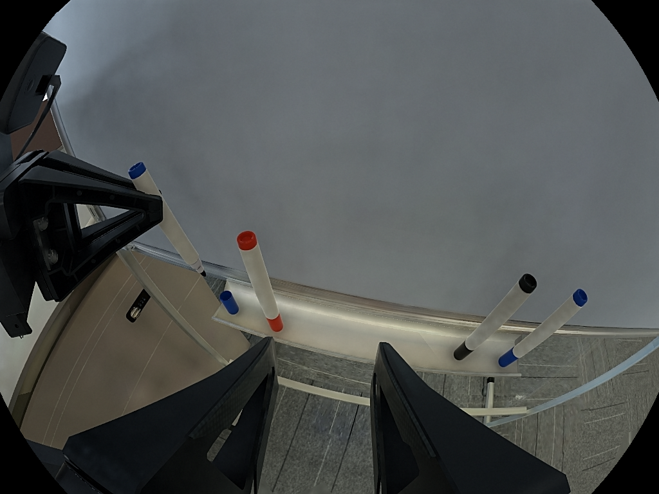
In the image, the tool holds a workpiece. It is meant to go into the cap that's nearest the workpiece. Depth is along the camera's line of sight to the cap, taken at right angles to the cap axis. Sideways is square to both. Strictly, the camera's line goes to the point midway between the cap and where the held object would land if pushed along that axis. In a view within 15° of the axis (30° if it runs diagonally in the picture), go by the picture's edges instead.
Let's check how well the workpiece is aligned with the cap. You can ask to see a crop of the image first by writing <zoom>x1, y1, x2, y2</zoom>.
<zoom>140, 240, 240, 340</zoom>
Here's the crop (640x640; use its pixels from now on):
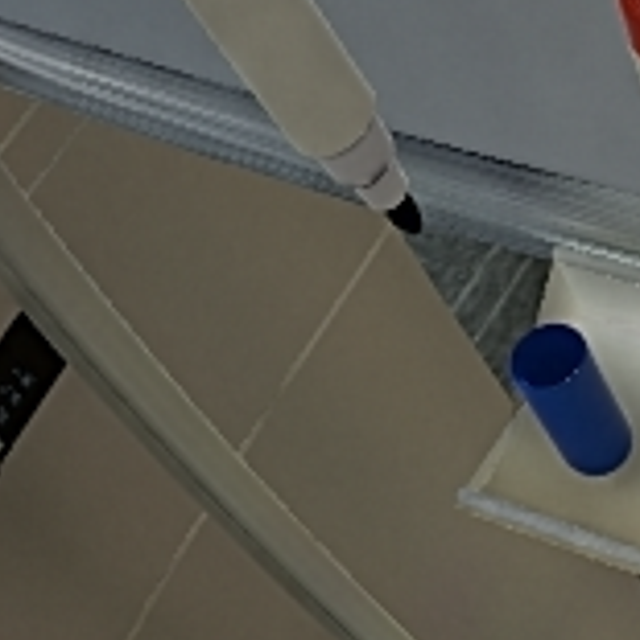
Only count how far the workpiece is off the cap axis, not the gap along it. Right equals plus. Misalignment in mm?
-5.7 mm
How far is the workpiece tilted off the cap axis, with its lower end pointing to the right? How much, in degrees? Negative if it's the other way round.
+5
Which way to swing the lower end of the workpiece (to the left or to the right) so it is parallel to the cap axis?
left
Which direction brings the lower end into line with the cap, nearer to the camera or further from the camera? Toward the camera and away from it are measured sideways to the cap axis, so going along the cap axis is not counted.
nearer
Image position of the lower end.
(417,231)
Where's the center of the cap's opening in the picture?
(547,356)
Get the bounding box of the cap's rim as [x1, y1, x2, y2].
[515, 327, 580, 386]
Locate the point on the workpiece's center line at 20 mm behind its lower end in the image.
(336,122)
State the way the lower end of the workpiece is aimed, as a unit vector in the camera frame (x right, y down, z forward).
[0.11, 0.67, 0.74]
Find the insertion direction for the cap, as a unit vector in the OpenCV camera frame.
[0.01, 0.69, 0.73]
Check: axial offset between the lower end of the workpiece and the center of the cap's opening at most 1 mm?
no
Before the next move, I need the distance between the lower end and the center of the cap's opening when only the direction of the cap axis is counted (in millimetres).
22.7
